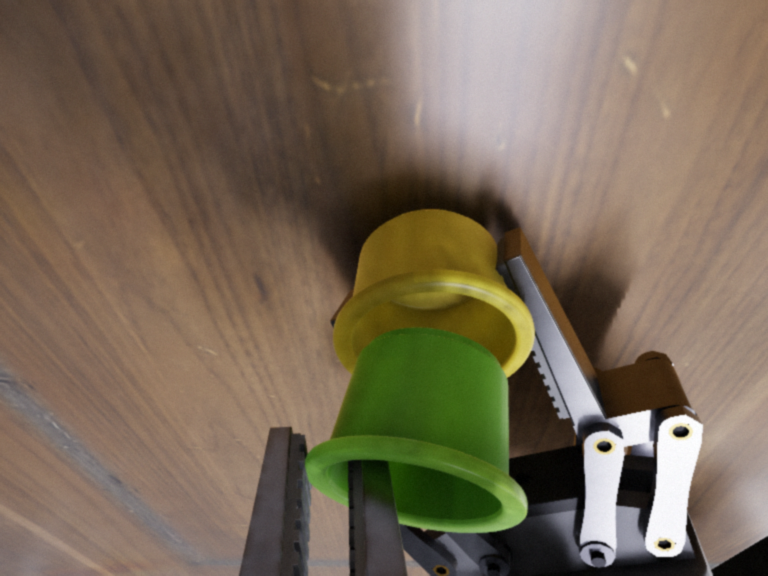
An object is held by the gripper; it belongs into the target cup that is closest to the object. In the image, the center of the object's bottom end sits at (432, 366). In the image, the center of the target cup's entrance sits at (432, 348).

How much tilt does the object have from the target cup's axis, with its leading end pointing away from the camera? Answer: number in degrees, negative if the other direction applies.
-3
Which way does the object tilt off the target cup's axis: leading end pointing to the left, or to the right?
right
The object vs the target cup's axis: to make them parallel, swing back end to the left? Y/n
no
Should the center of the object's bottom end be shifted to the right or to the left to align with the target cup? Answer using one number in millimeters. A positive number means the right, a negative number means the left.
0.3
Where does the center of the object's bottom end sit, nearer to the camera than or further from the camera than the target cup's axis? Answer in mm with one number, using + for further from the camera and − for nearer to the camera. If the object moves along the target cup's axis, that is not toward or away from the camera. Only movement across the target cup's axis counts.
-0.2
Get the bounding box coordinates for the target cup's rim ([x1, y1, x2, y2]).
[351, 293, 516, 391]
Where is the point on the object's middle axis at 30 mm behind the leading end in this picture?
(414, 478)
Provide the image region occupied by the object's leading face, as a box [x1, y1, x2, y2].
[366, 326, 502, 399]
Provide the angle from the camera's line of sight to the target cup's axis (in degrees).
54°
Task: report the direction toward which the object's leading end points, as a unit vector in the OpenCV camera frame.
[0.20, -0.77, 0.61]
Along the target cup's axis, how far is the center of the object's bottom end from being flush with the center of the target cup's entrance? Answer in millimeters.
6.1 mm
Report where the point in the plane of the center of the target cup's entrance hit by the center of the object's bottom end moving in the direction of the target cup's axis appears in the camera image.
(431, 347)
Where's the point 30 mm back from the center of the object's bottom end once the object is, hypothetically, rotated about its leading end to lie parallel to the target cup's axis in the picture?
(439, 477)
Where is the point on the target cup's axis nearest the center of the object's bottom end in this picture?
(433, 366)
